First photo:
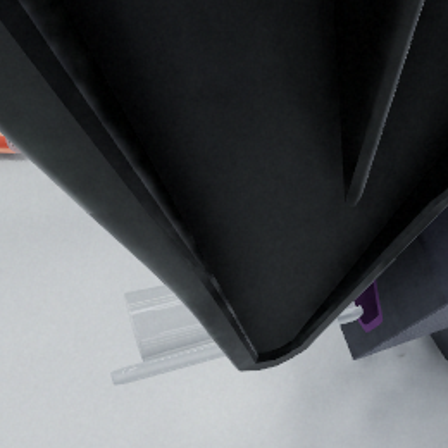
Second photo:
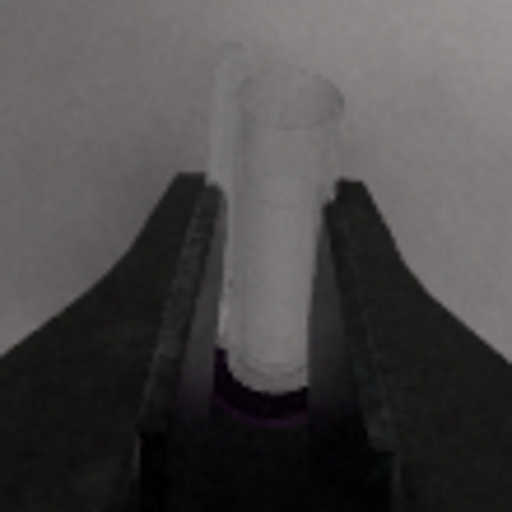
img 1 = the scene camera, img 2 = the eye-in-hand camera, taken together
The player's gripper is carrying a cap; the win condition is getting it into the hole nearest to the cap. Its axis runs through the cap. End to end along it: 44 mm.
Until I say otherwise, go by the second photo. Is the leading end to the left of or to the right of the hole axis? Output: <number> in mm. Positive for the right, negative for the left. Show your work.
Leading end at [260, 356], hole at [256, 370]
Gap along the axis ≈ 2.0 mm
Pushed straight in, it lands at [260, 366]
Its miss has a component of 3.9 px to the right
Scale that way ≈ 7.97 px/mm
Offset = 3.9 / 7.97 = 0.5 mm
Final answer: 0.5
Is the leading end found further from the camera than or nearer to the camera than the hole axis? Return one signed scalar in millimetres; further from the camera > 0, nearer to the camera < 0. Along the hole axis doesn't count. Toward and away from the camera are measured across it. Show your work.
The second photo: leading end at [260, 356], hole at [256, 370]
The first photo: leading end at [346, 284], hole at [356, 282]
Let g be the gap along the axis, d the offset away from the second photo's camera, and s the offset to the right in the second photo
s ≈ 0.5 mm
In the second photo it looks 1.8 mm out along the axis: 0.67 g + 0.74 d = 1.8
In the first photo it looks 0.0 mm across the axis (down is positive): 0.65 d - 0.76 s = 0.0
Solving: g = 2.0 mm, d = 0.6 mm
Final answer: 0.6
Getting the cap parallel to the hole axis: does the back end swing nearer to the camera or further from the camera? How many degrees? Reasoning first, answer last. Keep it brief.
If it were straight, the cap would be seen about 42° from end-on
It's seen about 46° from end-on
Its back end leans 46 - 42 = 4° further from the camera, so its leading end points nearer to the camera
Final answer: 4 degrees nearer
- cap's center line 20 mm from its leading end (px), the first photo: [254, 307]
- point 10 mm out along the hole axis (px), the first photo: [314, 291]
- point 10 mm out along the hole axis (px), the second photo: [257, 314]
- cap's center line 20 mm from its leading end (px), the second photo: [267, 233]
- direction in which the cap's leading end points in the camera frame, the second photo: [-0.11, 0.82, 0.55]
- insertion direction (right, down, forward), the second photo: [-0.09, 0.79, 0.60]
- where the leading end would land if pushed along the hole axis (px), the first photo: [354, 282]
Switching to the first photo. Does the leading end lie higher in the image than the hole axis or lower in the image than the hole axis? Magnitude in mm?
0.0 mm
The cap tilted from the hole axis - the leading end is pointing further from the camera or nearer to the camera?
nearer
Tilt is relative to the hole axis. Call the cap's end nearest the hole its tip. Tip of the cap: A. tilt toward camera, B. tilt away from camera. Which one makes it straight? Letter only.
B
